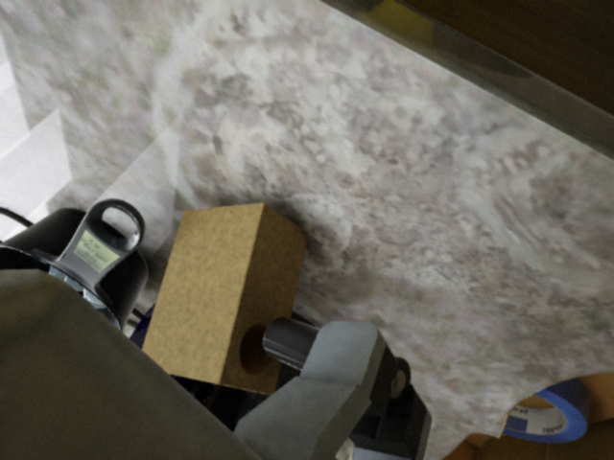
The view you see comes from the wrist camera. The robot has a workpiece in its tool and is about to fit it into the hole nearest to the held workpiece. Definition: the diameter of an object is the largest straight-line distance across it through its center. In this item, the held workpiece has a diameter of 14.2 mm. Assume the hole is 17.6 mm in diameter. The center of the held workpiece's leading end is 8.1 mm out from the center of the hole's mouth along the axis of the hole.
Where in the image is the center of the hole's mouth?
[257, 349]

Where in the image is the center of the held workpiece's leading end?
[278, 336]

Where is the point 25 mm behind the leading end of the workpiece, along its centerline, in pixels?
[331, 357]

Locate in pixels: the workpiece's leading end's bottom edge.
[272, 356]

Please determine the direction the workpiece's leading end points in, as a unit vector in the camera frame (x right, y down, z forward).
[-0.69, -0.10, 0.72]

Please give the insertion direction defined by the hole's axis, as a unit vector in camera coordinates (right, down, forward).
[-0.80, 0.04, 0.60]

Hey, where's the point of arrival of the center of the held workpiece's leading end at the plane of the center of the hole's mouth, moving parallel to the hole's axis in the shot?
[260, 334]

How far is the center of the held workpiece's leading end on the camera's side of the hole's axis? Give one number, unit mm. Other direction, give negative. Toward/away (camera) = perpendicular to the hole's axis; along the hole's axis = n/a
-0.5

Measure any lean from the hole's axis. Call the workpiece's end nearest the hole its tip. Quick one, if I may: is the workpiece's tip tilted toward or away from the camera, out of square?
Away

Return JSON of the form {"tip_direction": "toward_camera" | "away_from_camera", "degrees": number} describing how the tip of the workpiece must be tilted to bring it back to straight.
{"tip_direction": "toward_camera", "degrees": 7}

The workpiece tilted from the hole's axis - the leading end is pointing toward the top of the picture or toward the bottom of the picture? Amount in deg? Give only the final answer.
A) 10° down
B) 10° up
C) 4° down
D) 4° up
B

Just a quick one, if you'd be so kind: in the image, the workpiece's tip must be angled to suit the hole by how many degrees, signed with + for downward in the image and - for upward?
+10°
